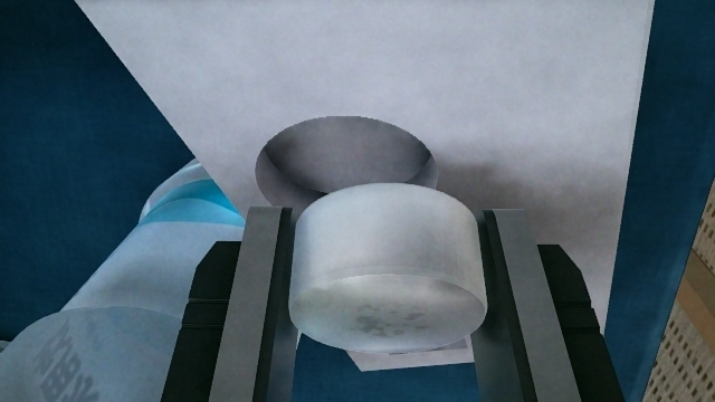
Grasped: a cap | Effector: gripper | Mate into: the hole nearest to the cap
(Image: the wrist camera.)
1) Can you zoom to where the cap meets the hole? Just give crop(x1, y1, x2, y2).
crop(160, 2, 560, 402)
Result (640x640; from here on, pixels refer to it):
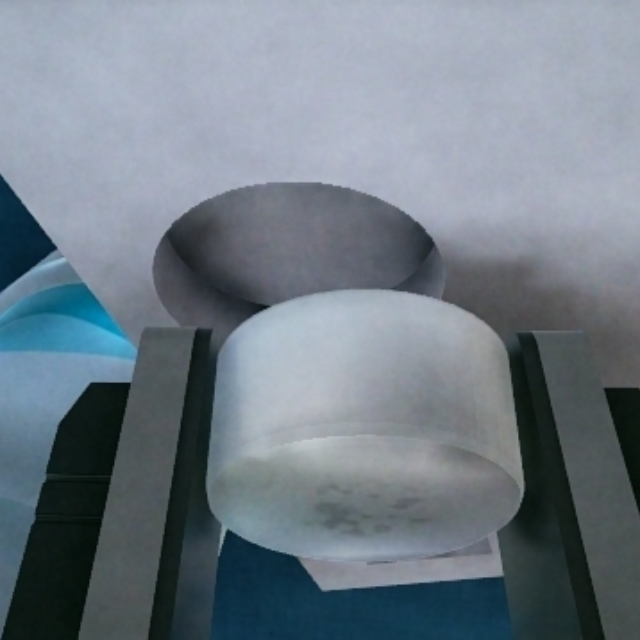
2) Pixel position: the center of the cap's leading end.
(361, 374)
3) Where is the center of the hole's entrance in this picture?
(298, 285)
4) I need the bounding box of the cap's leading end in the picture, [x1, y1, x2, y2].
[216, 287, 509, 440]
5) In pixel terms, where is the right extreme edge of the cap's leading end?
(507, 375)
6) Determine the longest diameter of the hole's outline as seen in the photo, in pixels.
292
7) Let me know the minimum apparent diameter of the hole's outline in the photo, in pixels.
184
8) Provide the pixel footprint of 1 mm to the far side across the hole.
5.6
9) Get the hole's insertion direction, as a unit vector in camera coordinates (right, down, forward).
[0.02, -0.80, 0.60]
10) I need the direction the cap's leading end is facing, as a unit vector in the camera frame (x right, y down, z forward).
[0.02, -0.82, 0.57]
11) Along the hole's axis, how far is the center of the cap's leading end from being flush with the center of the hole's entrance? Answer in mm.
11.6 mm
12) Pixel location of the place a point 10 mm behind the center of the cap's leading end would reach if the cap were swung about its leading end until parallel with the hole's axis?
(362, 460)
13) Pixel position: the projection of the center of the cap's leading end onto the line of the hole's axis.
(295, 373)
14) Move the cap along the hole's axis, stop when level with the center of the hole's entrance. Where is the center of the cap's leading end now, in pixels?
(360, 286)
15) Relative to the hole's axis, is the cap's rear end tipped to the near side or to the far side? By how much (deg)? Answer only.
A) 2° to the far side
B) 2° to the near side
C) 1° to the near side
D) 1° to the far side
A
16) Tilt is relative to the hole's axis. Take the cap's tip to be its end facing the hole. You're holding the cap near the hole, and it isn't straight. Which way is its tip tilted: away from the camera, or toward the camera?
toward
